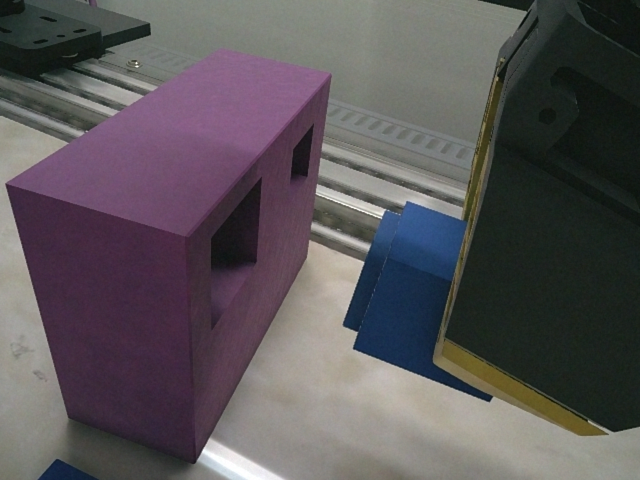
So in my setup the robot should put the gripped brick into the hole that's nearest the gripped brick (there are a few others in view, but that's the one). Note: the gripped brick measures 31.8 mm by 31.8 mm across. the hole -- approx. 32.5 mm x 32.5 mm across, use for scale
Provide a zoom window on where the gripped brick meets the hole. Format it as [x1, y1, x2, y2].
[100, 90, 440, 430]
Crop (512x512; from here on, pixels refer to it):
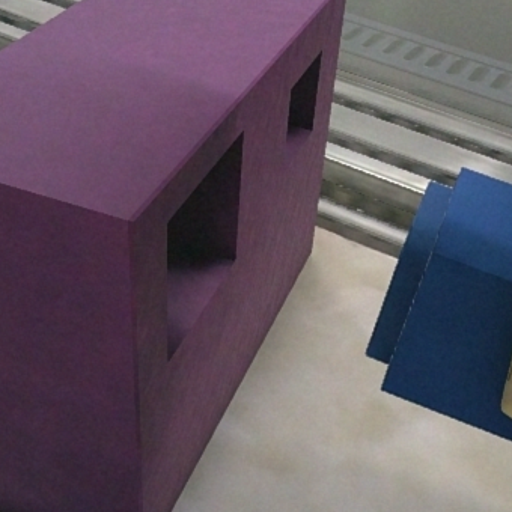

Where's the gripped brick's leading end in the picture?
[397, 266]

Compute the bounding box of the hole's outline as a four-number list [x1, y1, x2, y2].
[167, 129, 244, 364]

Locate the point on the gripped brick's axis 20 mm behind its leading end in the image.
[501, 304]

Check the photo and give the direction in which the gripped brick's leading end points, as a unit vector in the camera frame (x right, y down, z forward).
[-0.93, -0.34, 0.11]

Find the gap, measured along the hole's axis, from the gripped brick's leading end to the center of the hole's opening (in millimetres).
35.0 mm

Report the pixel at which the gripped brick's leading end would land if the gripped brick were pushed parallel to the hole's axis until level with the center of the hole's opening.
[221, 215]

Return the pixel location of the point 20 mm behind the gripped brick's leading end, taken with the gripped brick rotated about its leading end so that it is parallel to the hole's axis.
[504, 296]

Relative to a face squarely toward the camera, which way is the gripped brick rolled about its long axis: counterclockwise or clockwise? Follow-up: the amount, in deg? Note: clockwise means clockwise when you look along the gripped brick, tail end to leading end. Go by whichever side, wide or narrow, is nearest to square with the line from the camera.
Counterclockwise, 35.1°

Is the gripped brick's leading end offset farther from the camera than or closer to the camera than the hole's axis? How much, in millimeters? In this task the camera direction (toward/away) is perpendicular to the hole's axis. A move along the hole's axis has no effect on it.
Farther, 4.1 mm

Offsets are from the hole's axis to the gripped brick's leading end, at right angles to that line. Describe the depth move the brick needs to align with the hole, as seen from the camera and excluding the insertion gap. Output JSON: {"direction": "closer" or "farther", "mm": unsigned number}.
{"direction": "closer", "mm": 4.1}

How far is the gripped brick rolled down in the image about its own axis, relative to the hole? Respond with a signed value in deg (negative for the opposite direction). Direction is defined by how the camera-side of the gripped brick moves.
-4.0

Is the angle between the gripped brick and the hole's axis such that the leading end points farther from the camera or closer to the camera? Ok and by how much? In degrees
Closer, 3.3°

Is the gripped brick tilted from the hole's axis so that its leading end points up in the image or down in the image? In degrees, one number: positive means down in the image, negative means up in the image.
-4.3

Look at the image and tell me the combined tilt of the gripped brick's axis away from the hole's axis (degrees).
5.5°
